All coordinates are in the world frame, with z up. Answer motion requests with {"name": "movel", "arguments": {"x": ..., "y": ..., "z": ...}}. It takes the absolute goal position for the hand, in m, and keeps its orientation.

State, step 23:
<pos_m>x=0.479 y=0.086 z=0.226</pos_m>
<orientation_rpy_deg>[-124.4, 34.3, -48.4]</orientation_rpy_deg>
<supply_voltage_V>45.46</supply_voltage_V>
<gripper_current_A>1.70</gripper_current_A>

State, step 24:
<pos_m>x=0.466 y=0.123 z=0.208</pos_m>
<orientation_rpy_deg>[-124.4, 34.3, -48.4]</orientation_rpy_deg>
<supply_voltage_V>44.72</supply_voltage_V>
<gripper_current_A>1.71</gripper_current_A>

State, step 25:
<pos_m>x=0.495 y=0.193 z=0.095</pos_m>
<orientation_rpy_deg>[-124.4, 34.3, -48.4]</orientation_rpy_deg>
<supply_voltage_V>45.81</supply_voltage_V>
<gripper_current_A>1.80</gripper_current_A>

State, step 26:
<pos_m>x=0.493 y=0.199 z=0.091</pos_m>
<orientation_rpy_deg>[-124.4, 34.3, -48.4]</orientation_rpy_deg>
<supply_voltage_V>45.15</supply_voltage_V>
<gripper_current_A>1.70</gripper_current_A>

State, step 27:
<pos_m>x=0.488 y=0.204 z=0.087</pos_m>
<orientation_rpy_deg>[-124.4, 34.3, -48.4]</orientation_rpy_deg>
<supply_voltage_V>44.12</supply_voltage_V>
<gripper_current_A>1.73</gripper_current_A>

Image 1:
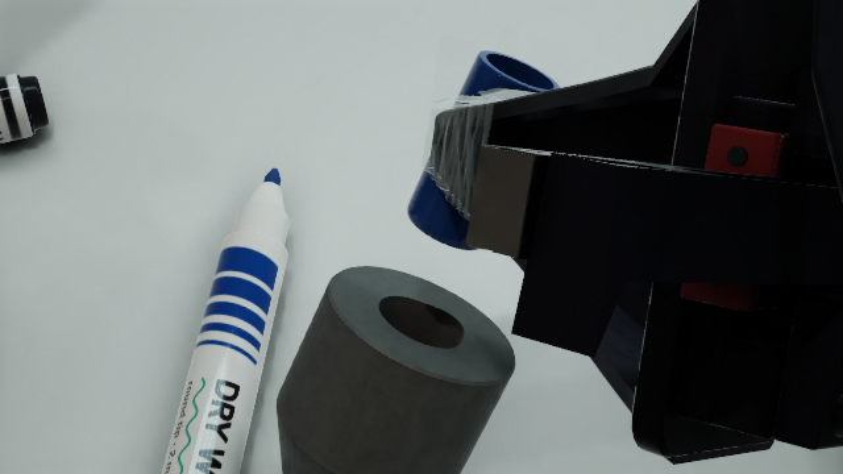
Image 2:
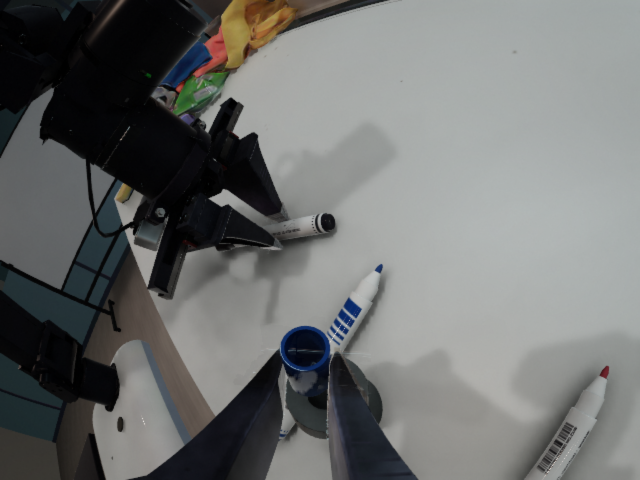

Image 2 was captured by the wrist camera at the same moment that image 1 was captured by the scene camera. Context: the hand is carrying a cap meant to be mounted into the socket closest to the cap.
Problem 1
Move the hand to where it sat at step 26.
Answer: {"name": "movel", "arguments": {"x": 0.493, "y": 0.199, "z": 0.091}}
